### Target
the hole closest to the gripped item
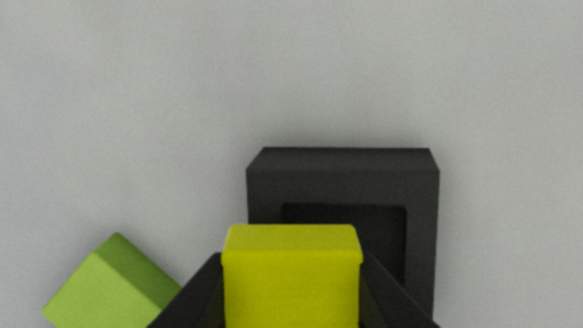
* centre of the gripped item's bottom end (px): x=291, y=280
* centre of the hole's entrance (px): x=342, y=262
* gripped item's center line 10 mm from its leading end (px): x=291, y=303
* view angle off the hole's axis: 25°
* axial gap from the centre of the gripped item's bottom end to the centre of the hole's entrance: 11 mm
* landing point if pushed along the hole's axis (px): x=297, y=260
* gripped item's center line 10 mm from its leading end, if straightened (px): x=285, y=302
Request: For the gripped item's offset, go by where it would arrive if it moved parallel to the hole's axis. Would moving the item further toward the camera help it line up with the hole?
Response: Yes
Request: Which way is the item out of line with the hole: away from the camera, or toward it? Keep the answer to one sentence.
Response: It is out of line away from the camera.
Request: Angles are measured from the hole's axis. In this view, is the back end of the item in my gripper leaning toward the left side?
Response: No
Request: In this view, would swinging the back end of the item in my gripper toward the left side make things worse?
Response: No
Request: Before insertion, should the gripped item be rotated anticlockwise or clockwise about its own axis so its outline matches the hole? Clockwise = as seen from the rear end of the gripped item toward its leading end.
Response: anticlockwise
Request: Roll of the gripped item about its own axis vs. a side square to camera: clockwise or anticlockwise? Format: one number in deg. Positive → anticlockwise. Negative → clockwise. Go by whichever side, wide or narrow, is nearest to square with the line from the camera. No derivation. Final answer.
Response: -1
